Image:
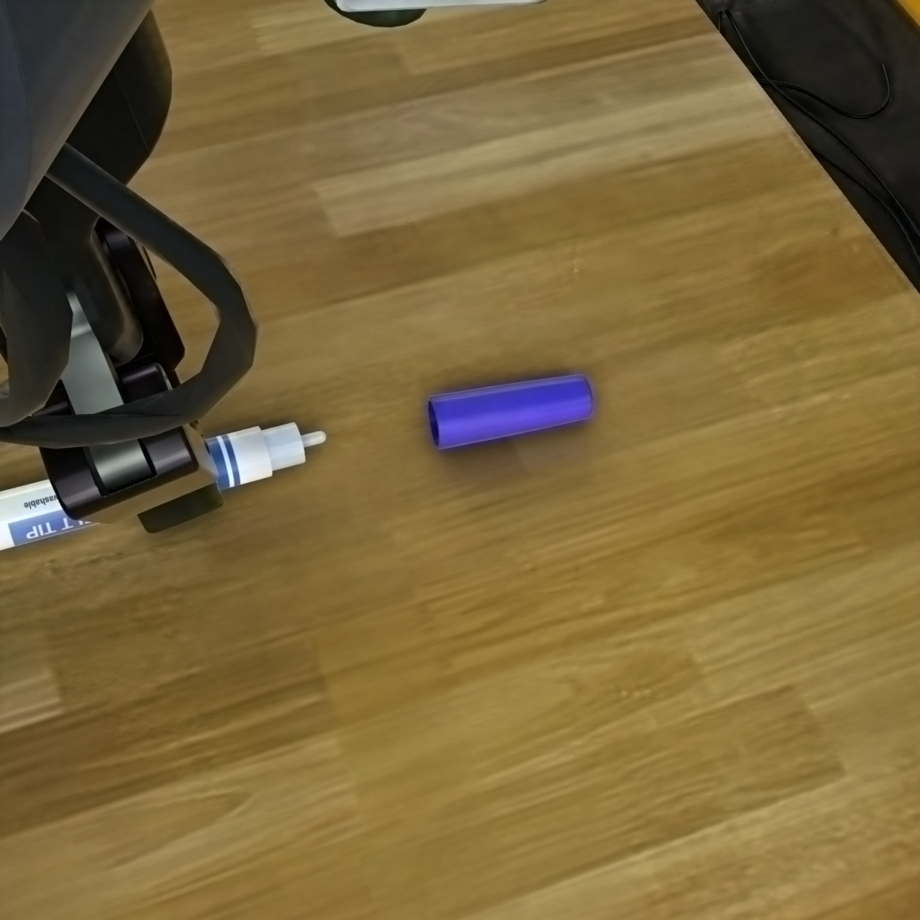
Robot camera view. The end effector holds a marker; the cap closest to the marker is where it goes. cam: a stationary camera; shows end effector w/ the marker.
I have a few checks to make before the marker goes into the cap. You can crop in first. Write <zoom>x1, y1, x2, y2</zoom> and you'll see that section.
<zoom>140, 290, 470, 620</zoom>
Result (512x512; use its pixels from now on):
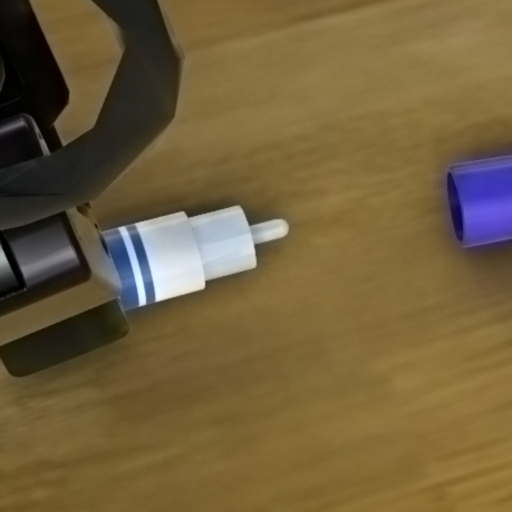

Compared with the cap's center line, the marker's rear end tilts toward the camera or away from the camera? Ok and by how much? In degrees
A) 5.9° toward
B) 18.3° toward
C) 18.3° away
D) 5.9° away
A

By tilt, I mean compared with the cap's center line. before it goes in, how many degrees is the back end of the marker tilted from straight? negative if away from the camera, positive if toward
+5.9°

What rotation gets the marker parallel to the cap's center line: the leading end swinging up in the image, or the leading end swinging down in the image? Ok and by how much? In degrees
4.7° down

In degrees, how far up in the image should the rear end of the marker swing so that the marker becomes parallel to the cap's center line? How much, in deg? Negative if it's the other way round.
4.7
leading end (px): (288, 225)
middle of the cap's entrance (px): (455, 206)
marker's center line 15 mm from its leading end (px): (206, 247)
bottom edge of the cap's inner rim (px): (461, 241)
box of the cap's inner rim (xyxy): [447, 171, 463, 241]
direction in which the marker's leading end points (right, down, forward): [0.93, -0.26, 0.26]
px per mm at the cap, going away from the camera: 0.8
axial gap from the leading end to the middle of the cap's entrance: 30.2 mm
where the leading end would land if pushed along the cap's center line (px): (455, 196)
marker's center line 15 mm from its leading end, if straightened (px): (204, 240)
